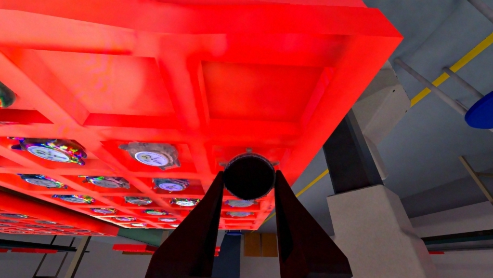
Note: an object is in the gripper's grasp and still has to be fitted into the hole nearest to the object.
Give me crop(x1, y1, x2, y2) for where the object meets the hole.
crop(150, 70, 310, 230)
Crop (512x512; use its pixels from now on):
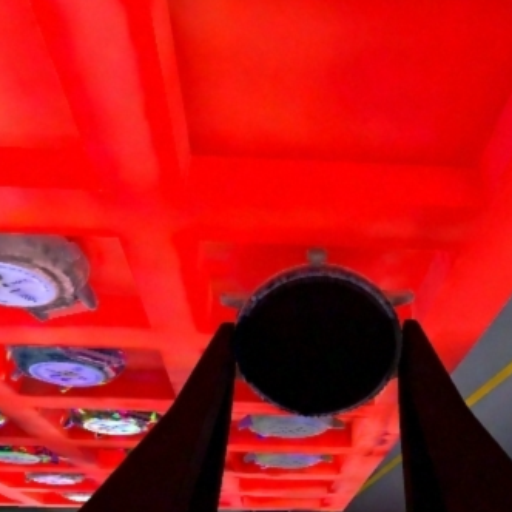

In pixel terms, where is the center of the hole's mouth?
[318, 295]

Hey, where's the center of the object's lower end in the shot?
[317, 328]

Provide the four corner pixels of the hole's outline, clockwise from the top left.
[189, 239], [461, 250], [415, 336], [208, 329]

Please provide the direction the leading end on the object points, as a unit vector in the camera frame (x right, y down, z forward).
[-0.01, -0.30, 0.96]

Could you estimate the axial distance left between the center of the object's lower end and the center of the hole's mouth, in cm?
1.3 cm

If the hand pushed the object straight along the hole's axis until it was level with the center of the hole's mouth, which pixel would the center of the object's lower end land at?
[317, 284]

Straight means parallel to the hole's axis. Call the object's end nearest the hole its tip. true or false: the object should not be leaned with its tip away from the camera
true

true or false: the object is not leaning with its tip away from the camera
false

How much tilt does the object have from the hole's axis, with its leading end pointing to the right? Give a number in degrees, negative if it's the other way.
-1

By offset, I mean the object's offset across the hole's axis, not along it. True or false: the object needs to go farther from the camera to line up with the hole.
True
